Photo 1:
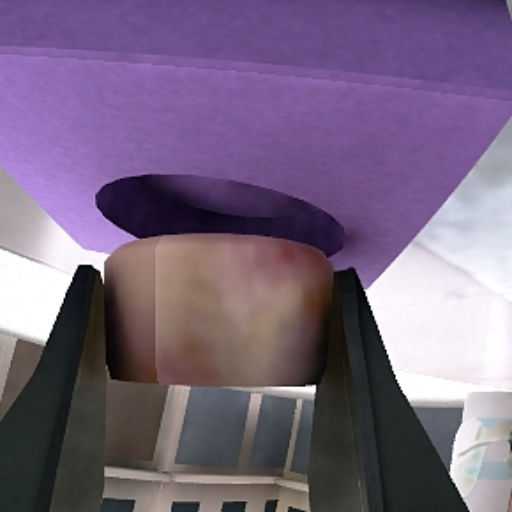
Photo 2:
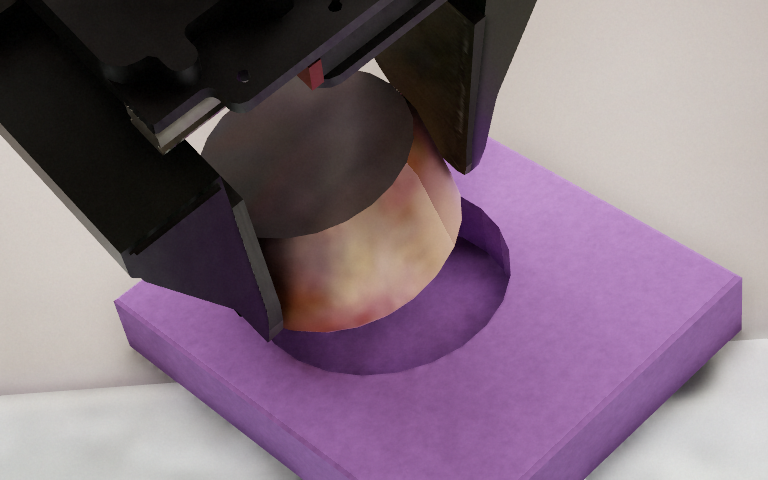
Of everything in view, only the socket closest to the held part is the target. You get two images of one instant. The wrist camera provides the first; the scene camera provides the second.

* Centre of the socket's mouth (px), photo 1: [219, 229]
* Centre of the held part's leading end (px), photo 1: [219, 262]
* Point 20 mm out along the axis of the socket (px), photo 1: [203, 314]
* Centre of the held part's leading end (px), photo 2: [343, 238]
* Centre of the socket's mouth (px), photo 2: [380, 274]
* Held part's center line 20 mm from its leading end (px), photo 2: [317, 180]
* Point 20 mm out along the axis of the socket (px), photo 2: [367, 210]
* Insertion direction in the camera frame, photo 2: [0.13, 0.69, 0.71]
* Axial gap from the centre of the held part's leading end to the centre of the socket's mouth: 5.1 mm
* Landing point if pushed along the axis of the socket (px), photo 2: [346, 253]
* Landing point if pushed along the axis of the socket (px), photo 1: [222, 243]

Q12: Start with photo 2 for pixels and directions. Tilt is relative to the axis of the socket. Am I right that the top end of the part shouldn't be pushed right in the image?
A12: No

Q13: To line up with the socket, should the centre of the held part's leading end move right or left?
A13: Right

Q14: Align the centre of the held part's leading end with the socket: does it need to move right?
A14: Yes

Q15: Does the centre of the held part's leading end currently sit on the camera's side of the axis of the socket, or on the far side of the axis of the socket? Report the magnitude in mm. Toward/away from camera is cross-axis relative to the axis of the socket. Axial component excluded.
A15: 8.5 mm to the far side

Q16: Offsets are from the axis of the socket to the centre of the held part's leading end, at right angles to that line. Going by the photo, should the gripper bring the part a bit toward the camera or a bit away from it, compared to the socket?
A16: A bit toward the camera, 8.5 mm.

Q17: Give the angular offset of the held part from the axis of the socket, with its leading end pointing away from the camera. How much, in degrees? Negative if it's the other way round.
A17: 3

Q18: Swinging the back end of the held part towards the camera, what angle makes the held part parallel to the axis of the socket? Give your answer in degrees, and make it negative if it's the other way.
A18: -3

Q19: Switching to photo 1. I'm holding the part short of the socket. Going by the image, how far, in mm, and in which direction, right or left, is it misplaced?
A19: 1.4 mm, right

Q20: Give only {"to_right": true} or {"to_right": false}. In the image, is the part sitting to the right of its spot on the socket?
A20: {"to_right": true}
